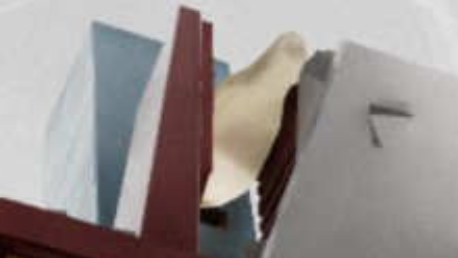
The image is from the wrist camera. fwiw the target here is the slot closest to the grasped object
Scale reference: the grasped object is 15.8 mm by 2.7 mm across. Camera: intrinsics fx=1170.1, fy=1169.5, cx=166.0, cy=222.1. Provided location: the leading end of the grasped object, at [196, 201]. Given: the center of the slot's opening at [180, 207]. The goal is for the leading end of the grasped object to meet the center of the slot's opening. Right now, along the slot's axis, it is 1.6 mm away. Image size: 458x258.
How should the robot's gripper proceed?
Swing the grasped object's tail end 8° toward the camera, pivoting on its leading end. Turn it 5° clockwise, as seen from its tail end. Shift the grasped object 2 mm left and 2 mm toward the camera. Then slide it straight in.

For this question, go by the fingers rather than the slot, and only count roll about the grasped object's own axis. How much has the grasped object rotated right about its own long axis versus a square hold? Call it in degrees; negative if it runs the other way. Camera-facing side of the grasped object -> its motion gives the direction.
12

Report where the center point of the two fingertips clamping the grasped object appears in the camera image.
[236, 86]

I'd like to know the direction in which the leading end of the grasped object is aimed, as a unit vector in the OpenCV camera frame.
[-0.45, 0.74, 0.50]

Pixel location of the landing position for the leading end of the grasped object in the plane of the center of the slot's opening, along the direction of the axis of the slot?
[192, 208]
